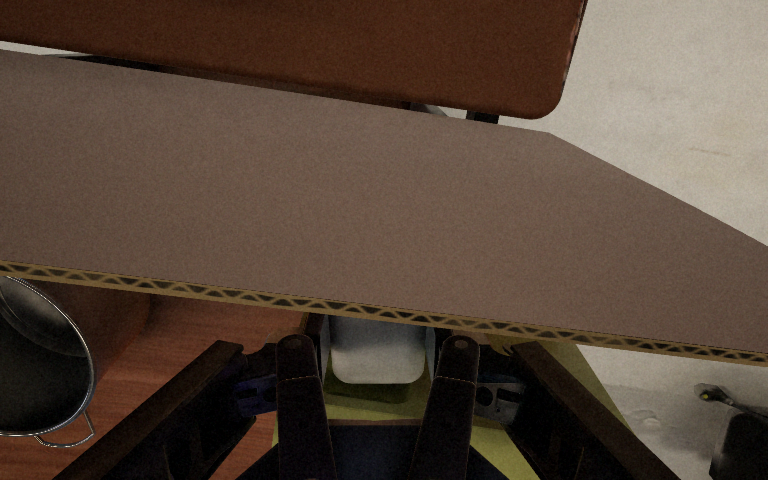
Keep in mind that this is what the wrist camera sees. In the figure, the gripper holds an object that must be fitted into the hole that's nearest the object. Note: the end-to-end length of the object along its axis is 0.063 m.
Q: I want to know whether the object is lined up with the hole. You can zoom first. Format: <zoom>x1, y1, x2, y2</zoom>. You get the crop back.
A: <zoom>290, 240, 500, 450</zoom>
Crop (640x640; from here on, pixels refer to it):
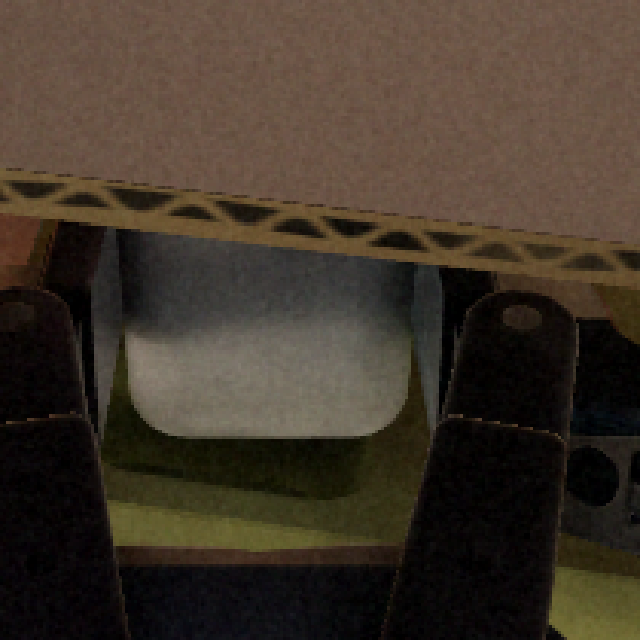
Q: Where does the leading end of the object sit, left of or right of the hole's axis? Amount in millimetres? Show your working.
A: Leading end at [269, 372], hole at [227, 419]
Gap along the axis ≈ 7.8 mm
Pushed straight in, it lands at [259, 416]
Its miss has a component of 30.3 px right
Scale that way ≈ 7.01 px/mm
Offset = 30.3 / 7.01 = 4.3 mm
Answer: 4.3 mm right
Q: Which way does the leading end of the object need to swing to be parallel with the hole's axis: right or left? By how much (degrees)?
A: 9° left
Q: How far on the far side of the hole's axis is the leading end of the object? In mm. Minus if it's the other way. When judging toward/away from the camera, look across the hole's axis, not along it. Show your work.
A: Leading end at [269, 372], hole at [227, 419]
Gap along the axis ≈ 7.8 mm
Pushed straight in, it lands at [259, 416]
Its miss has a component of 11.0 px farther from the camera
Scale that way ≈ 4.51 px/mm
Offset = 11.0 / 4.51 = 2.4 mm
Answer: 2.4
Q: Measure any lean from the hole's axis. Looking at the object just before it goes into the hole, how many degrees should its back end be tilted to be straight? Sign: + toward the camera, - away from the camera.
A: -14°
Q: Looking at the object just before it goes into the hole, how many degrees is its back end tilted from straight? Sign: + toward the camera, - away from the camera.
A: +14°
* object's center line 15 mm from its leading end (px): [269, 298]
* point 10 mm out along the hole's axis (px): [239, 362]
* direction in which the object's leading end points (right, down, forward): [0.00, 0.81, 0.58]
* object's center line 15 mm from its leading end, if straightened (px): [289, 283]
